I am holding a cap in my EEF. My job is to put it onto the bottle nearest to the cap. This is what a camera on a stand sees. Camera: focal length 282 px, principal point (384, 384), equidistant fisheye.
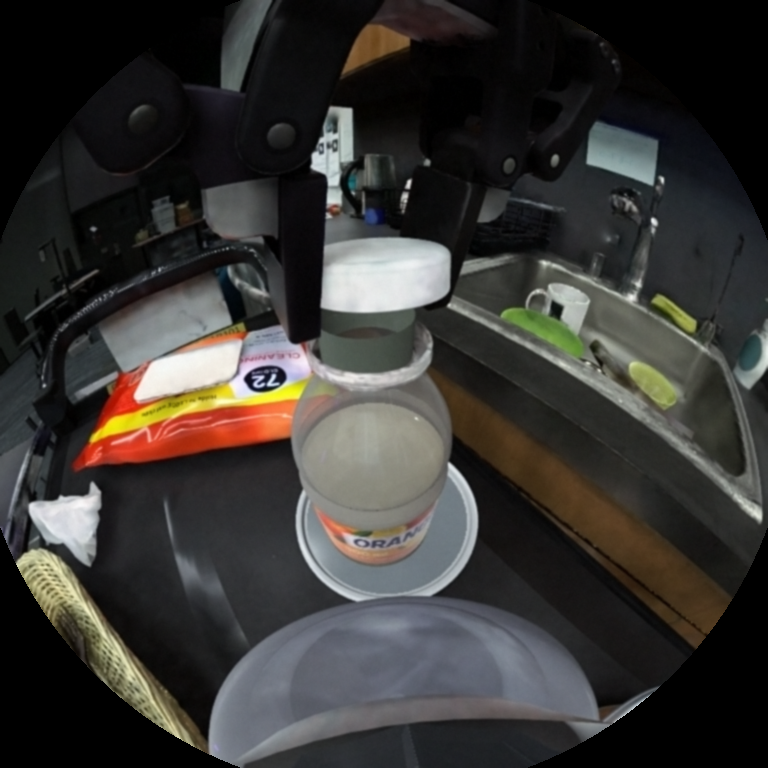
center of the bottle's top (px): (368, 335)
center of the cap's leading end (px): (375, 285)
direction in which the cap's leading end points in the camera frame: [0.05, 0.79, 0.61]
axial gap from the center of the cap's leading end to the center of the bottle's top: 0.0151 m
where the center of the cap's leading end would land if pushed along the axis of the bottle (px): (377, 337)
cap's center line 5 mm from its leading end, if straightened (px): (375, 265)
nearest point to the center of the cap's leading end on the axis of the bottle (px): (366, 283)
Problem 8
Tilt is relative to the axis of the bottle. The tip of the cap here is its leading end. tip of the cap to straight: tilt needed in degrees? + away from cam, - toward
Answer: +3°
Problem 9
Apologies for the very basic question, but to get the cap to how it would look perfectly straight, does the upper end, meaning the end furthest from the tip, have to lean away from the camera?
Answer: No
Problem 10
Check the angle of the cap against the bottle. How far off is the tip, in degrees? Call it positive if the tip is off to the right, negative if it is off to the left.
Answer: +2°
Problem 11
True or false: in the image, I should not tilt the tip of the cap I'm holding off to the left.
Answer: False
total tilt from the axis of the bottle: 4°
